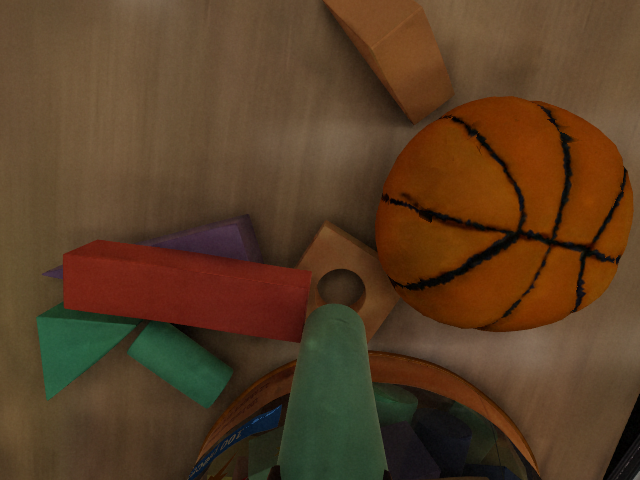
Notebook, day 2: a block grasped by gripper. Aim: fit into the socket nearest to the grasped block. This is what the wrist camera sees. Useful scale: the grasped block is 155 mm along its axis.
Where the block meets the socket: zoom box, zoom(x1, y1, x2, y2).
zoom(140, 150, 470, 480)
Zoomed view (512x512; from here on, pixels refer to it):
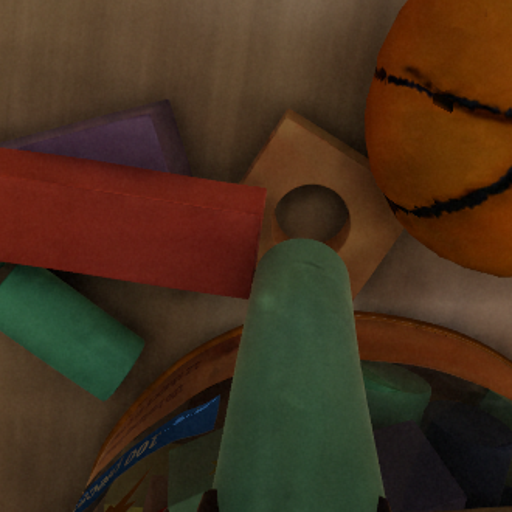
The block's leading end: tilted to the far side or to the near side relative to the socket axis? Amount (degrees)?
far side, 1.1°
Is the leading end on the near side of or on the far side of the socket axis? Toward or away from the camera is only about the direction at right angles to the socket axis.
far side
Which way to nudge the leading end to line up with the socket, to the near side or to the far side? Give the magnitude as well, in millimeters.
near side, 2 mm
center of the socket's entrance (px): [310, 223]
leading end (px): [301, 282]
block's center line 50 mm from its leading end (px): [300, 353]
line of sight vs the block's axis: 25.6°
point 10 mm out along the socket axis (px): [310, 231]
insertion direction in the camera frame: [0.06, -0.24, 0.97]
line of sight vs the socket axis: 21.5°
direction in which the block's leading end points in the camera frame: [0.04, -0.22, 0.97]
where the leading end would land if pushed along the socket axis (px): [304, 227]
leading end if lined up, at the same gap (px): [308, 276]
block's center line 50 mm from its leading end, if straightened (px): [297, 355]
